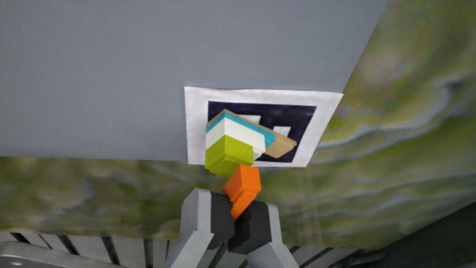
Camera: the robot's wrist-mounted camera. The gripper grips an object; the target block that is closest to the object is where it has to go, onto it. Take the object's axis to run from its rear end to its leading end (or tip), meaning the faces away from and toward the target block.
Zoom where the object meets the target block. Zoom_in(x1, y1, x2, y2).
zoom_in(160, 120, 280, 240)
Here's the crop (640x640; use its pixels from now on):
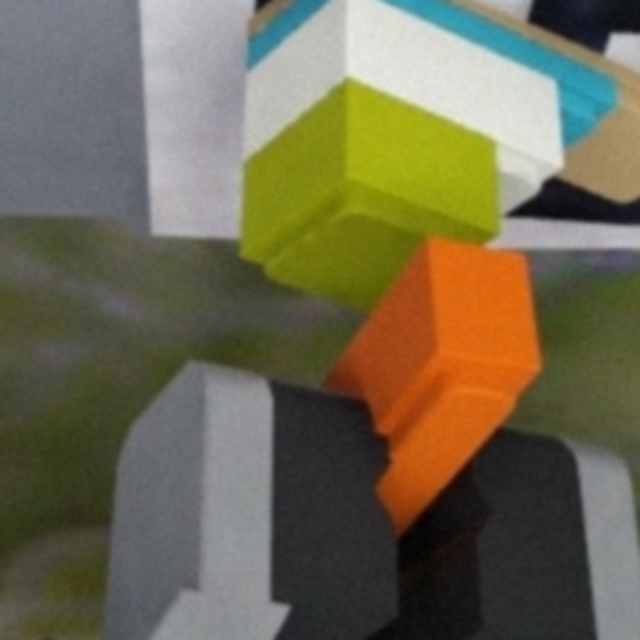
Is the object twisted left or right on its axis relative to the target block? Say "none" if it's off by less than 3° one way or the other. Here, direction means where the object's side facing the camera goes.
Left
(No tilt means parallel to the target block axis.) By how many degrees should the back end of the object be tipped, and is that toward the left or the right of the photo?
3°, toward the left.
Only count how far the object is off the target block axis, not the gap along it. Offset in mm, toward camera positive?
3.4 mm
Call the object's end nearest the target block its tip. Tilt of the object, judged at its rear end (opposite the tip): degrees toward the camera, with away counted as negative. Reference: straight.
5°
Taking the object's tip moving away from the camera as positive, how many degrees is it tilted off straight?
5°
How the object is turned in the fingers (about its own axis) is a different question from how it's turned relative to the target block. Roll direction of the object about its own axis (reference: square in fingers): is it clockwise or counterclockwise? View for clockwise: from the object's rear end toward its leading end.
Counterclockwise
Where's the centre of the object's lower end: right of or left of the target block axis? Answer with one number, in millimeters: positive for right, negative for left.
1.7
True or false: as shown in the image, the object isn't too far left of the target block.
True
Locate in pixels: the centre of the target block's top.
(369, 266)
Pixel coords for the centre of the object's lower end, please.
(391, 357)
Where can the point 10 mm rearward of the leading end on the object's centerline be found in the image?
(400, 474)
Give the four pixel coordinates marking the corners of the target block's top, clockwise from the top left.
(252, 276), (350, 205), (487, 256), (386, 321)
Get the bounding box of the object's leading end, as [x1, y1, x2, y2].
[275, 234, 526, 459]
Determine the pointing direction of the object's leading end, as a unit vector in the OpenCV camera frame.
[-0.07, -0.75, 0.65]
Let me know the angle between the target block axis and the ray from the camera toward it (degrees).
61
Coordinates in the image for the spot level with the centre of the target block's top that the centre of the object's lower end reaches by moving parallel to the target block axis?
(389, 245)
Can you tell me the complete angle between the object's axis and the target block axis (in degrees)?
6
